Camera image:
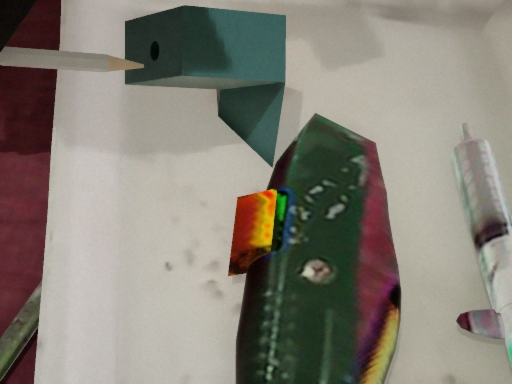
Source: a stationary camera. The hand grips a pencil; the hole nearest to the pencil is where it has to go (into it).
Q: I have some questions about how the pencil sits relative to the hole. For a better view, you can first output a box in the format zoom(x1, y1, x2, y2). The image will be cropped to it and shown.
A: zoom(60, 10, 200, 150)
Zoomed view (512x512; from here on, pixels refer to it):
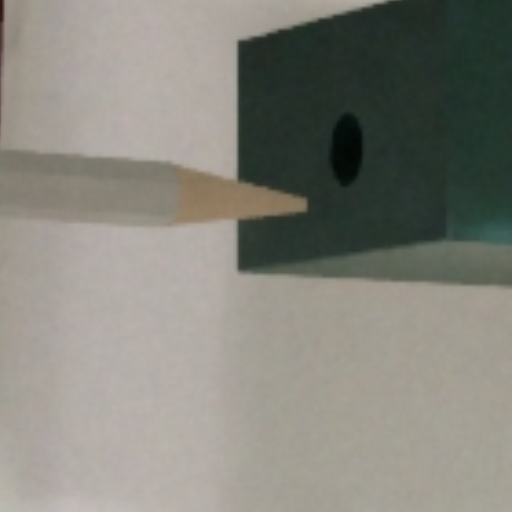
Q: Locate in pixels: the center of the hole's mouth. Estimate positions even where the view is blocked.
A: [346, 149]
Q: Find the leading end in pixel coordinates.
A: [305, 205]
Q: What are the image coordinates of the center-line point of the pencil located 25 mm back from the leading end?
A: [55, 187]
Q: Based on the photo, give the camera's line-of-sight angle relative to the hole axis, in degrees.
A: 64 deg
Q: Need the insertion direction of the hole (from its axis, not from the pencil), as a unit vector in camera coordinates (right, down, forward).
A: [0.85, -0.01, 0.53]
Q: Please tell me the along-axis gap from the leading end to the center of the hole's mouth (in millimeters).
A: 2.5 mm
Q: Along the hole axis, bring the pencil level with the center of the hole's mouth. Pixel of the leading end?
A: [329, 206]
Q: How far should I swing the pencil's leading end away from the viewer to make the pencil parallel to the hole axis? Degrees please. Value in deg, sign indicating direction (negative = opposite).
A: 1
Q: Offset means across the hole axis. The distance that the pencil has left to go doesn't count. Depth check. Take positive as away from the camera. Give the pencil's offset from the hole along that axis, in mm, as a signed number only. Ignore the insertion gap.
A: +3.0
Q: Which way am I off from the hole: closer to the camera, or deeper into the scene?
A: Deeper into the scene.
